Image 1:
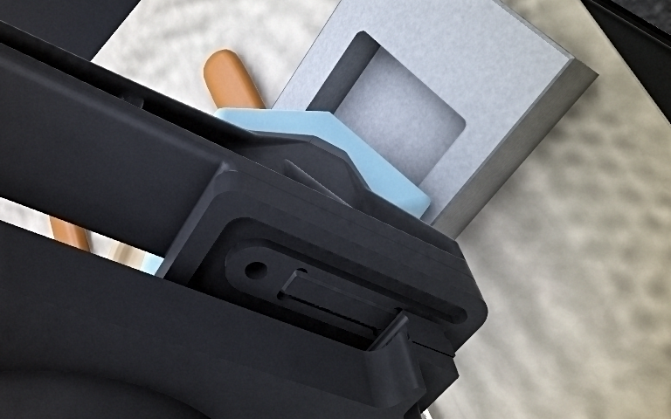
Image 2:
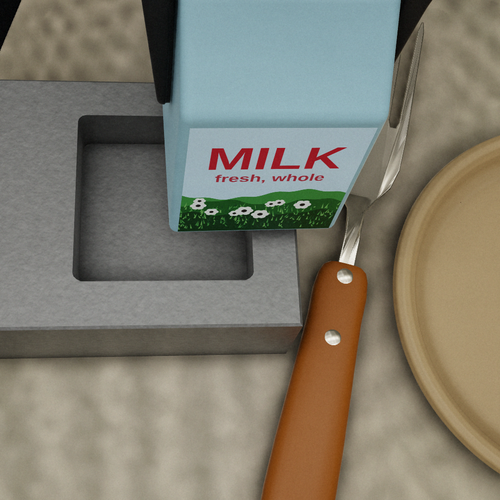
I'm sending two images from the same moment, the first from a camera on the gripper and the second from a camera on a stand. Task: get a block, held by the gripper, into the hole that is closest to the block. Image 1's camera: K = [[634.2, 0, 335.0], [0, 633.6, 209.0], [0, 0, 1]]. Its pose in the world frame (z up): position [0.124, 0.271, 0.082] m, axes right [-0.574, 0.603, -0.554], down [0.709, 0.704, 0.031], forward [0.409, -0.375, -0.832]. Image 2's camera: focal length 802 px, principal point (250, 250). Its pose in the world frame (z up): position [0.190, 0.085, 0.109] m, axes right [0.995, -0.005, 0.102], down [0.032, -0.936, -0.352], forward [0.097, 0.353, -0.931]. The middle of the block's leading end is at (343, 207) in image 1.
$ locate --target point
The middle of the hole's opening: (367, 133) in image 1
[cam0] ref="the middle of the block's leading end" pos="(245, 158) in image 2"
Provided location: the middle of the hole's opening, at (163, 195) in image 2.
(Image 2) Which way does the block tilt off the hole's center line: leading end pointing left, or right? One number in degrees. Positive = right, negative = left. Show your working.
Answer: Leading end at (245, 158)
50 mm back along its center line: (272, 45)
If it were straight, that would be at (266, 59)
The difference has a component of 5.4 px right
At about 4.28 px/mm, that's 5.4 / 4.28 = 1.3 mm
Its rear end leans asin(1.3 / 50) = 1° that way, so its leading end points left
Final answer: -1

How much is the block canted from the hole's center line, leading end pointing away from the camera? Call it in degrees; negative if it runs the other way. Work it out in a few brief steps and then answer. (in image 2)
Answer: If it were straight, the block would be seen about 28° from end-on
It's seen about 33° from end-on
Its rear end leans 33 - 28 = 5° away from the camera, so its leading end points towards the camera
Final answer: -5

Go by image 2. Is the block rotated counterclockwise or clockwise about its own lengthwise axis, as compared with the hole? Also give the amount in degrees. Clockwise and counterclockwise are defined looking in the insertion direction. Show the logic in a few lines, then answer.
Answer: Across its leading end, its midline runs from (165, 158) to (322, 157)
Matched to the hole, that would run from (165, 155) to (323, 160)
So it's rolled about 2° counterclockwise
Final answer: 2 deg counterclockwise

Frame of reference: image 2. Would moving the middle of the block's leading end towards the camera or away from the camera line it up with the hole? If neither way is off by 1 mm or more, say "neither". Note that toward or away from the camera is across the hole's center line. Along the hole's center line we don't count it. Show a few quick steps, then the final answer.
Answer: Image 2: leading end at (245, 158), hole at (163, 195)
Image 1: leading end at (343, 207), hole at (367, 133)
Let g be the gap along the axis, d the offset away from image 2's camera, and s the offset to the right in image 2
s ≈ 22.1 mm
In image 2 it looks 11.0 mm out along the axis: 0.41 g + 0.9 d - 0.11 s = 11.0
In image 1 it looks 4.8 mm out along the axis: 0.52 g - 0.66 d + 0.55 s = 4.8
Solving: g = 3.0 mm, d = 13.5 mm
Final answer: Towards

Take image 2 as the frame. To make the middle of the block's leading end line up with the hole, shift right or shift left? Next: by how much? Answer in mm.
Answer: 22.1 mm left

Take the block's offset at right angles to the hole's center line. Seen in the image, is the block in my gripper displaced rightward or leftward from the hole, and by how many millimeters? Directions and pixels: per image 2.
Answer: Rightward, 22.1 mm
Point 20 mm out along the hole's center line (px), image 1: (334, 129)
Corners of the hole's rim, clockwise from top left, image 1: (360, 27), (469, 123), (374, 240), (283, 142)
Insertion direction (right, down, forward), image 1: [0.55, -0.03, 0.83]
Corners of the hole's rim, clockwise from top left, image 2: (78, 114), (246, 117), (254, 279), (72, 281)
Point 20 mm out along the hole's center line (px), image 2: (163, 163)
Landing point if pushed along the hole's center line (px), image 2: (244, 162)
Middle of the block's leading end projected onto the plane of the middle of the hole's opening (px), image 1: (348, 206)

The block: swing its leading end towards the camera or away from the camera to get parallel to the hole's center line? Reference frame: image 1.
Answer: Towards
